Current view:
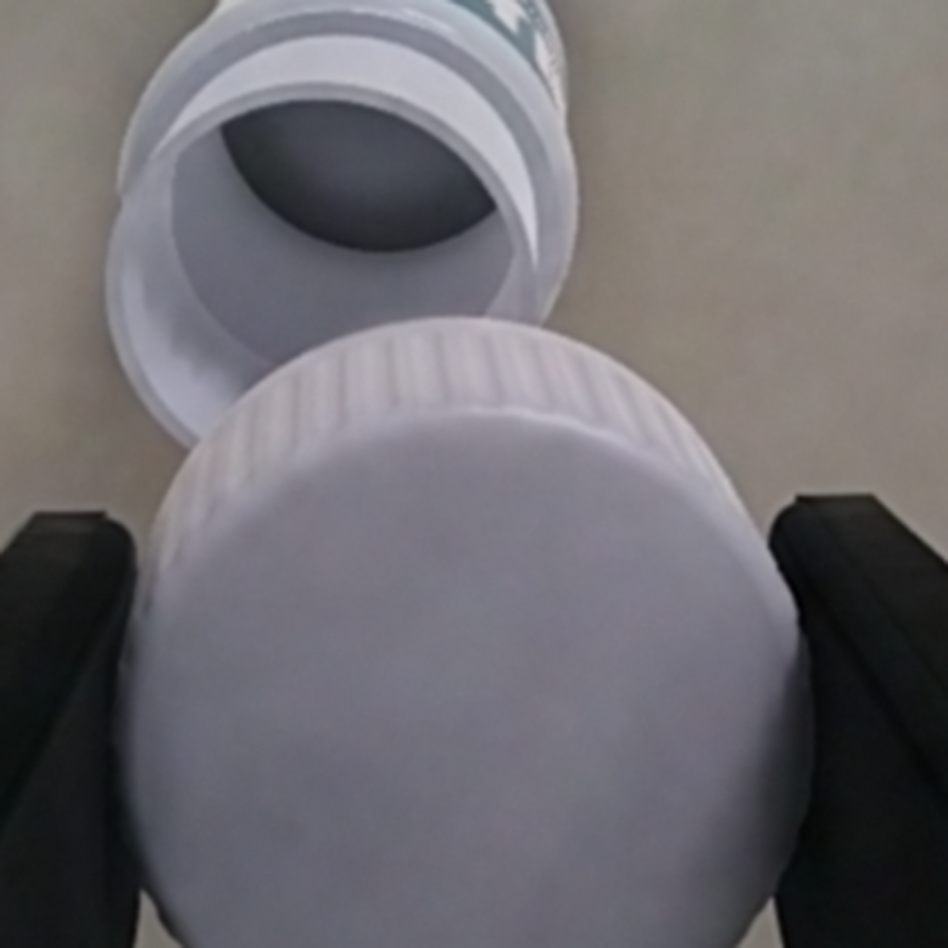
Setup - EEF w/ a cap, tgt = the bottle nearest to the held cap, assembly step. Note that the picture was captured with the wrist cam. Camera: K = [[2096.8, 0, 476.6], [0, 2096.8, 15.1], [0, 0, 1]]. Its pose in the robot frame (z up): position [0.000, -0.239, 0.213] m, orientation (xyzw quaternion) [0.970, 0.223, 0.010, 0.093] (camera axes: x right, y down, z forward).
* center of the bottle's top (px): (321, 292)
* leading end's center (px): (448, 616)
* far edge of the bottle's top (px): (286, 493)
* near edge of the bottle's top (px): (356, 83)
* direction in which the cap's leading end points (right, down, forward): [-0.07, -0.08, 0.99]
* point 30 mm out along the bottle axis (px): (271, 458)
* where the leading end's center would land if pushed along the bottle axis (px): (463, 421)
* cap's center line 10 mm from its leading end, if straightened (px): (442, 704)

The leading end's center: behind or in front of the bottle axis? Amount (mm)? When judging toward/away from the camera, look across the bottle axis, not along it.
behind, 7.7 mm

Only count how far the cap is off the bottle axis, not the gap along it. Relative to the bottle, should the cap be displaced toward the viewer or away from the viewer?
Toward the viewer

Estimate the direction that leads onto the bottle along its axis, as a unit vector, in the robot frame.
[0.00, 0.00, -1.00]

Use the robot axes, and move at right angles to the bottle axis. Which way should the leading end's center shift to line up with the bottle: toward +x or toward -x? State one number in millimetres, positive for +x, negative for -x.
-13.3

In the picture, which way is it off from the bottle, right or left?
right

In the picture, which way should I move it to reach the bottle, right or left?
left

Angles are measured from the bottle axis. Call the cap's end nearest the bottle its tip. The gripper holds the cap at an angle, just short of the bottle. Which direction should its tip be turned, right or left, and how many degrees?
Right, 4 degrees

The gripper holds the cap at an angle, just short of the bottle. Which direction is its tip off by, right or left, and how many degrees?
Left, 4 degrees

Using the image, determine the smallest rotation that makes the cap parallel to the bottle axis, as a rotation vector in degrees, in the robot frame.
[8, -2, 0]

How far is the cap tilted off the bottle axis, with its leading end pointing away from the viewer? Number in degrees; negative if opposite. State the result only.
7

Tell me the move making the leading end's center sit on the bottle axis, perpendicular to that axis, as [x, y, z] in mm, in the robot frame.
[-13.3, 4.2, 0.0]
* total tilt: 8°
